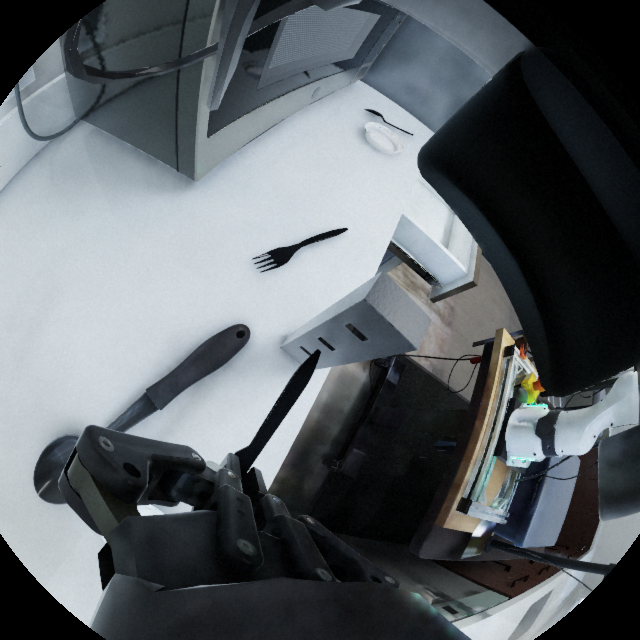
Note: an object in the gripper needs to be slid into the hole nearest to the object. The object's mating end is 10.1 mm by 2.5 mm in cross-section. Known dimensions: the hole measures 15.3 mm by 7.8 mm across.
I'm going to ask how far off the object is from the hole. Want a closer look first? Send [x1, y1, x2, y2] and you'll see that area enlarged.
[270, 310, 370, 410]
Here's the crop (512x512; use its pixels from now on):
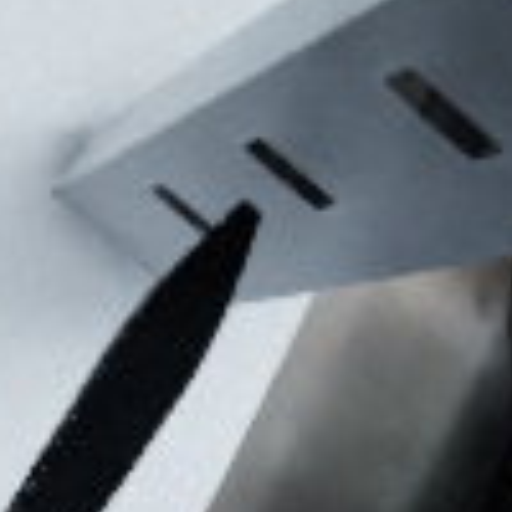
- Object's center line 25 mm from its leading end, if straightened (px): (156, 339)
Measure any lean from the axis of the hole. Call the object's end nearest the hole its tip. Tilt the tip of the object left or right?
Right
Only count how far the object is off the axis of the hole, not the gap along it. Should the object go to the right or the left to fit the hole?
It should go to the right.
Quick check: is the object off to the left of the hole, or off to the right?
It's off to the left.
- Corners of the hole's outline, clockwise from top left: (240, 146), (259, 137), (338, 203), (316, 210)
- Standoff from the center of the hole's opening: 5.1 mm
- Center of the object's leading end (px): (251, 207)
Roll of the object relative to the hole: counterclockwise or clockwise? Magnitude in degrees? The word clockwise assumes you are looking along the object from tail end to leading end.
Unclear from this view: probably between 21° clockwise and 15° counterclockwise. I'd look again from closer, or from another side.
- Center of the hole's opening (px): (288, 174)
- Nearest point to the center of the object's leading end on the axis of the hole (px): (269, 201)
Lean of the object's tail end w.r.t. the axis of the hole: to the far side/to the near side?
Near side
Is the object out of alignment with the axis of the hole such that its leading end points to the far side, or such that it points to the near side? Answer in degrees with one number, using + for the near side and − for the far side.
-12
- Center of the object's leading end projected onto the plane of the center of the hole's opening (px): (269, 182)
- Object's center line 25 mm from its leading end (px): (170, 335)
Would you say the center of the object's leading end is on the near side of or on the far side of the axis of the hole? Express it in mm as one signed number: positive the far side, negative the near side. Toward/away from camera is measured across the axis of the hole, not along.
7.1
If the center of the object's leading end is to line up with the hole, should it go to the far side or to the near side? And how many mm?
7.1 mm to the near side
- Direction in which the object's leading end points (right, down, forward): [0.46, -0.66, 0.59]
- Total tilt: 12°
